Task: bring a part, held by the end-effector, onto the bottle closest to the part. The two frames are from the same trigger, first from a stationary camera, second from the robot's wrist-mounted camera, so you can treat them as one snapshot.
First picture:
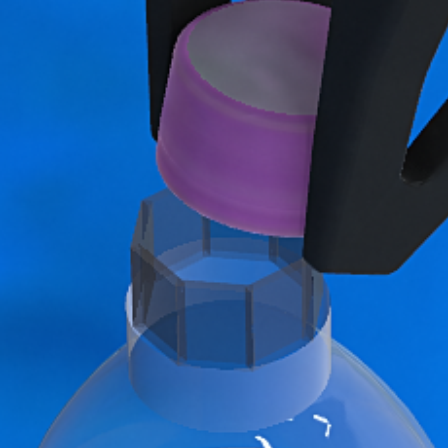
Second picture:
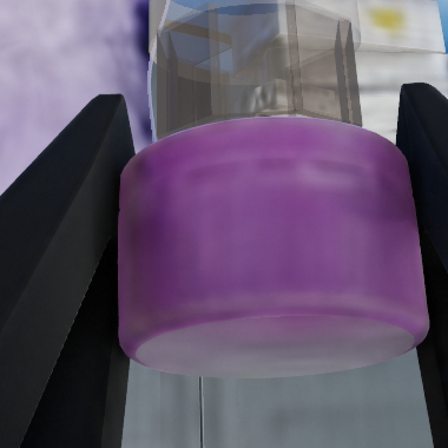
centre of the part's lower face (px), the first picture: (274, 170)
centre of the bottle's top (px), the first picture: (226, 230)
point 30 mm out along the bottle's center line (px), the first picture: (222, 43)
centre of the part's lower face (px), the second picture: (263, 179)
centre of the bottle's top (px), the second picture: (260, 142)
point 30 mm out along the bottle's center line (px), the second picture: (277, 431)
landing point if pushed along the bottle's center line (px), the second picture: (260, 123)
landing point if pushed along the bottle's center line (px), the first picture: (275, 207)

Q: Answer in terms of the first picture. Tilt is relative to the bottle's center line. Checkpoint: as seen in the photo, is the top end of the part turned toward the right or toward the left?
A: right

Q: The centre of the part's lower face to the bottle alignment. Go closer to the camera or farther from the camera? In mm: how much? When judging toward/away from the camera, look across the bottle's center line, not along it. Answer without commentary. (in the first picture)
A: closer, 4.4 mm

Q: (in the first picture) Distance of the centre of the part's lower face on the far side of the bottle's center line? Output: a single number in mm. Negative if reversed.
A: 4.4

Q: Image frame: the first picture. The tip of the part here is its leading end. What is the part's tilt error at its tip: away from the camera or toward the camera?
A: The tip is off by 5.2° toward the camera.

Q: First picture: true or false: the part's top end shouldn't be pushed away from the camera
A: true

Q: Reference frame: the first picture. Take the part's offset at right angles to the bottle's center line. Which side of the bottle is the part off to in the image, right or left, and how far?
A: Right, 6.2 mm

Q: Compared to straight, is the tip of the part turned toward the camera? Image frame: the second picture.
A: No

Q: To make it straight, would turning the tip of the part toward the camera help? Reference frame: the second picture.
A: Yes
